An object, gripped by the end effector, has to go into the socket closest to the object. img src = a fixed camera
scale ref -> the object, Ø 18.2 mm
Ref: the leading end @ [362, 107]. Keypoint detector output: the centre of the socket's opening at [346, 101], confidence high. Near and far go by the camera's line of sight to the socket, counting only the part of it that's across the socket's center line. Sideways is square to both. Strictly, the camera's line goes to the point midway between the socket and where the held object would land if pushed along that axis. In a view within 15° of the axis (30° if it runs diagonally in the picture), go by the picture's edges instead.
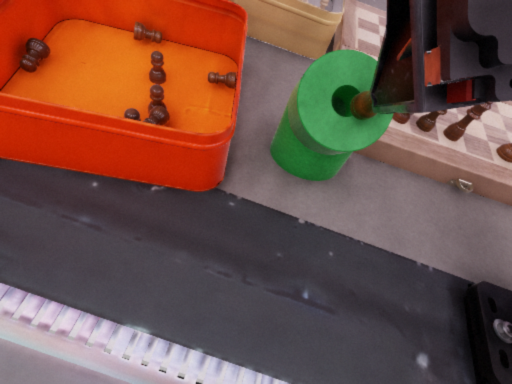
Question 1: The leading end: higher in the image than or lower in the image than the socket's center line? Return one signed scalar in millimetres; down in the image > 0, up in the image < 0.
8.7

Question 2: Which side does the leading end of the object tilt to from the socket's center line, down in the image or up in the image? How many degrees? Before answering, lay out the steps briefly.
Leading end at [362, 107]
10 mm back along its center line: [368, 103]
If it were straight, that would be at [368, 103]
The difference has a component of 0.1 px up in the image
At about 1.55 px/mm, that's 0.1 / 1.55 = 0.1 mm
Its rear end leans asin(0.1 / 10) = 1° that way, so its leading end points down in the image
So: Down, 1°

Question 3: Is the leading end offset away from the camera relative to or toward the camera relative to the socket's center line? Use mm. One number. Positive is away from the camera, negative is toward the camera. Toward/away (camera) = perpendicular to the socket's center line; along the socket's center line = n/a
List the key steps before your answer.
Leading end at [362, 107], socket at [346, 101]
Gap along the axis ≈ 1.8 mm
Pushed straight in, it lands at [361, 107]
Its miss has a component of 9.9 px away from the camera
Scale that way ≈ 1.44 px/mm
Offset = 9.9 / 1.44 = 6.9 mm
So: 6.9
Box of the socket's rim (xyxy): [331, 84, 362, 116]
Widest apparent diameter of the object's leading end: 27 px
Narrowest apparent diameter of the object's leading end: 26 px
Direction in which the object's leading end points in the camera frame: [-0.07, -0.06, 1.00]
